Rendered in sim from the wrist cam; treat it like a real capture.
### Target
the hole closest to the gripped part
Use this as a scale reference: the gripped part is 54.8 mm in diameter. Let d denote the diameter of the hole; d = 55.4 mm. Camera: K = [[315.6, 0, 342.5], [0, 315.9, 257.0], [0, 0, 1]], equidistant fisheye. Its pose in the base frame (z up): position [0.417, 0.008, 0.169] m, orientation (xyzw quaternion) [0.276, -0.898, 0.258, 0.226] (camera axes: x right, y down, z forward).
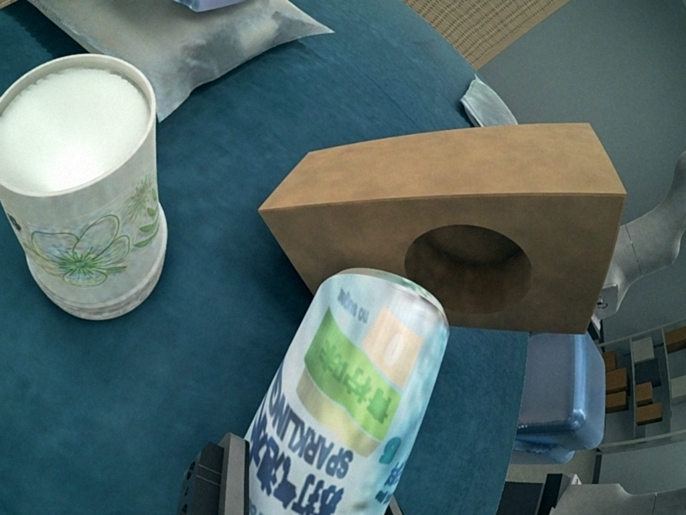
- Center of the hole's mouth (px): (467, 275)
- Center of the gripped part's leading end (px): (387, 302)
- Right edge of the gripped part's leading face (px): (445, 319)
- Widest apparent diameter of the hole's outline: 130 px
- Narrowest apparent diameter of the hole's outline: 88 px
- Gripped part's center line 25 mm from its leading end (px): (365, 358)
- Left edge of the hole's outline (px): (404, 258)
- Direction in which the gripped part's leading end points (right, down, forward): [0.39, -0.79, 0.48]
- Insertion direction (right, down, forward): [0.38, -0.72, 0.59]
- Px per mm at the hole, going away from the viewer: 1.6
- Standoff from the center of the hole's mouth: 19 mm
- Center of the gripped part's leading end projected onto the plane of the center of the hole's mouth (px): (400, 268)

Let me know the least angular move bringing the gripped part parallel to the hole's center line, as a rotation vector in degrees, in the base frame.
[6, 0, -4]

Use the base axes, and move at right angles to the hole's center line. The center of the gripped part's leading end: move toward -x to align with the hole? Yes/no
Yes

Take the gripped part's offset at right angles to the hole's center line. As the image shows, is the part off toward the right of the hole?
No

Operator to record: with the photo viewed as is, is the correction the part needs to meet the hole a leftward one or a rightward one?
Rightward

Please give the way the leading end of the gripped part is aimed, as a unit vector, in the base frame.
[0.07, -0.99, 0.11]

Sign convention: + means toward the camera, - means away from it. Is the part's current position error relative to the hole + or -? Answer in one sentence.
The error is -.

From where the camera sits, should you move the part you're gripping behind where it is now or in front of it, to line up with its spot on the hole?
In front

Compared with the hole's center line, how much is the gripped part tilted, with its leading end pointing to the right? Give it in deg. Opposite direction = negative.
1

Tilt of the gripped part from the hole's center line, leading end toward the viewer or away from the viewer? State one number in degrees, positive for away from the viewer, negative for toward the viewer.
-7
